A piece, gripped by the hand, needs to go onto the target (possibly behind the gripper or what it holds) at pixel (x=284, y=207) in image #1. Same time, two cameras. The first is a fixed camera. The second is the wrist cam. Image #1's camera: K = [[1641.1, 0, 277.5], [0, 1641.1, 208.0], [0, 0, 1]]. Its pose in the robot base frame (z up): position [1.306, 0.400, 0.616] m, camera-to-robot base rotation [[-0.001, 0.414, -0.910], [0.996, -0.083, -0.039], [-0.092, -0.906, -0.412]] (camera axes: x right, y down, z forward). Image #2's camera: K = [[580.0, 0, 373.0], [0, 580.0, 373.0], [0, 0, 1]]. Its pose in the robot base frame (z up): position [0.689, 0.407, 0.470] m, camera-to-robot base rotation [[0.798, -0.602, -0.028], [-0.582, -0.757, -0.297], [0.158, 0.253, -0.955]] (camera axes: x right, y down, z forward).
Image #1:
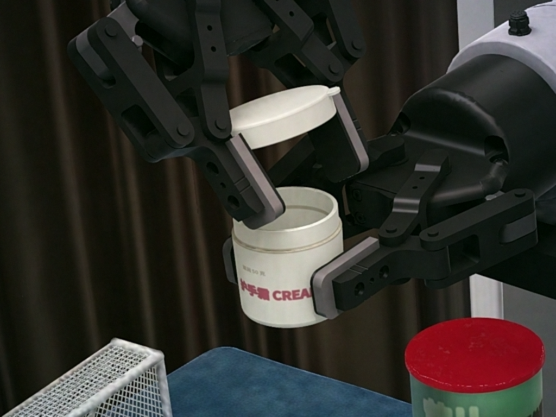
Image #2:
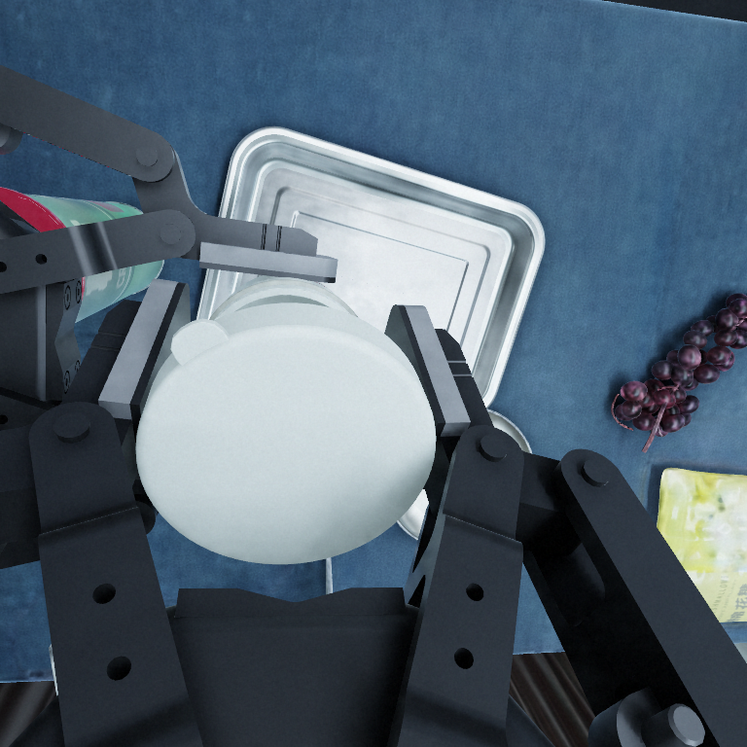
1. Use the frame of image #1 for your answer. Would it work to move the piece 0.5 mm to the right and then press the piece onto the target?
No. Swing the piece's tail end 12 degrees to the right and 10 degrees toward the viewer, pivoting on its leading end. Then make that move, and slide it straight on.
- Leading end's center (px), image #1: (275, 129)
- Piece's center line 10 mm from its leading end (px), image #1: (268, 107)
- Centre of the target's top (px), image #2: (286, 377)
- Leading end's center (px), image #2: (290, 428)
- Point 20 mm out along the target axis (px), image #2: (288, 401)
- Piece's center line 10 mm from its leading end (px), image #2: (292, 461)
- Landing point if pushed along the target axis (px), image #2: (287, 379)
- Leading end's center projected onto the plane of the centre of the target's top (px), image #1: (283, 207)
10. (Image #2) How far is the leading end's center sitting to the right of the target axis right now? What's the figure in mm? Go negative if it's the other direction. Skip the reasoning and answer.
0.2
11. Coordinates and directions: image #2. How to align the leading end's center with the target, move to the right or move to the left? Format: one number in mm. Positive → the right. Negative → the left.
-0.2
